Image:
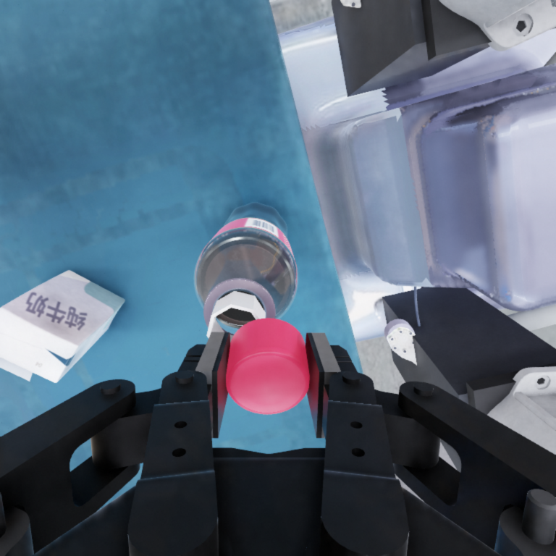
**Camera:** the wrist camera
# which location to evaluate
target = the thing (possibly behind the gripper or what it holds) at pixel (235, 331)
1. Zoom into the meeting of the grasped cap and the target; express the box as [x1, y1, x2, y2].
[160, 210, 380, 430]
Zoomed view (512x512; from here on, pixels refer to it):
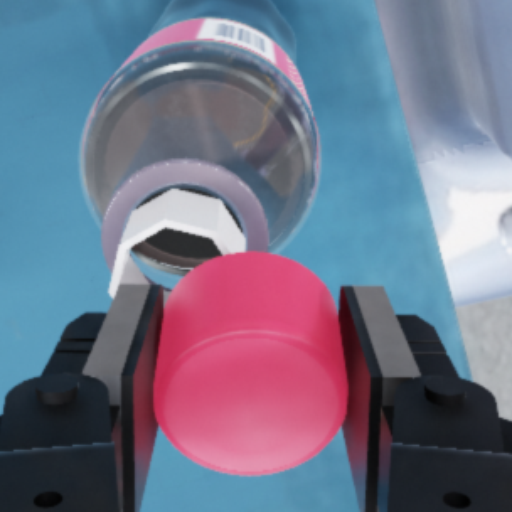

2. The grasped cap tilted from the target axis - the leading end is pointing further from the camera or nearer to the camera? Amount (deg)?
nearer, 9.8 degrees

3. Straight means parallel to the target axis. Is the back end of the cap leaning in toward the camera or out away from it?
away

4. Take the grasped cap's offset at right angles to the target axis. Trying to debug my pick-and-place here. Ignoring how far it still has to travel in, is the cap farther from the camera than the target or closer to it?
Farther

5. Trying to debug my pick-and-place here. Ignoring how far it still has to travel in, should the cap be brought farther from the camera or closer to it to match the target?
Closer
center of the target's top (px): (176, 283)
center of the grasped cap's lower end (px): (250, 326)
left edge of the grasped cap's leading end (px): (162, 319)
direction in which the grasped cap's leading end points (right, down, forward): [-0.03, -0.45, 0.89]
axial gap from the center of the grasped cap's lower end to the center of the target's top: 1.25 cm
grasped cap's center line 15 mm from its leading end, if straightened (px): (249, 370)
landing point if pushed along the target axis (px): (251, 295)
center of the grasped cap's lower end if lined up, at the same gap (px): (169, 313)
